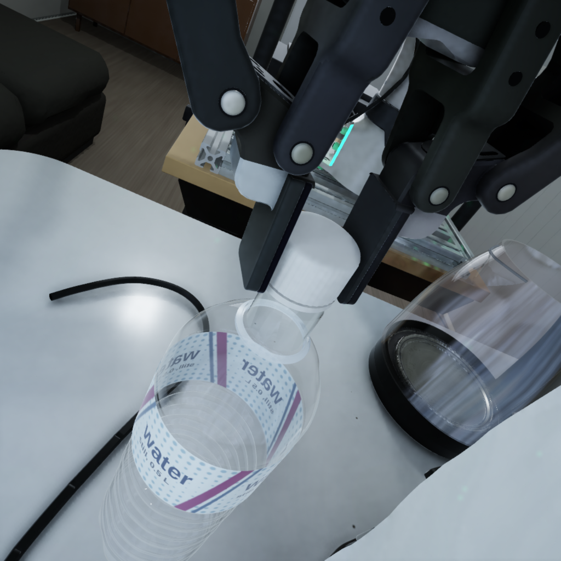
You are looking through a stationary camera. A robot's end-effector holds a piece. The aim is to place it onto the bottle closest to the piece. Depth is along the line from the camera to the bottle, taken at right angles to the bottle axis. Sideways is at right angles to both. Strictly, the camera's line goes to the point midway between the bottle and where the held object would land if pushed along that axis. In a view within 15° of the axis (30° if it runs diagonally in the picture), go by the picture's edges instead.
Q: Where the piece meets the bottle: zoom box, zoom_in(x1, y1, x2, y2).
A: zoom_in(200, 210, 360, 370)
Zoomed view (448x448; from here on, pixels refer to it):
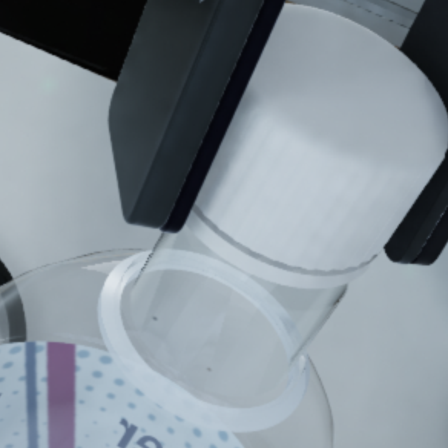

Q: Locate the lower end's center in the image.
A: (273, 196)

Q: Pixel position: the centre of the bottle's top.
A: (266, 238)

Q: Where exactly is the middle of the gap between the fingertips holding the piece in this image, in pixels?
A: (268, 191)

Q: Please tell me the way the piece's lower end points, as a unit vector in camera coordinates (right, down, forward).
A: [-0.37, 0.68, 0.63]

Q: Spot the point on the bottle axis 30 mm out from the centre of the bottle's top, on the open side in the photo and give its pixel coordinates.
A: (396, 35)

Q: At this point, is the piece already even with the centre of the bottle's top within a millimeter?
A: No

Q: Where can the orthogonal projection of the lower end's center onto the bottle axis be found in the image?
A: (284, 210)

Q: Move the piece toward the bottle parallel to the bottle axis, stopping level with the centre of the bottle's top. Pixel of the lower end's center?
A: (255, 224)

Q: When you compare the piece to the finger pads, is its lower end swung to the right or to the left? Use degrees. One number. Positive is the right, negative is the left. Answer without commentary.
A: 0

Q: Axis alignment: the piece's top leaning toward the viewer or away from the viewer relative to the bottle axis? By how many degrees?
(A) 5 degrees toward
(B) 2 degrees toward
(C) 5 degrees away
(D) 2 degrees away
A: A

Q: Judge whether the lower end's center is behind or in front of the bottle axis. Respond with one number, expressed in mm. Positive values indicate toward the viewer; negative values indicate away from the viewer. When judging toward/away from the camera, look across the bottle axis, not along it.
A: -1.4

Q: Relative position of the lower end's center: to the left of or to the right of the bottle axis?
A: Left

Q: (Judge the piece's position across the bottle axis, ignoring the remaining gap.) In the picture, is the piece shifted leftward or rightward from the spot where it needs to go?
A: It's shifted leftward.
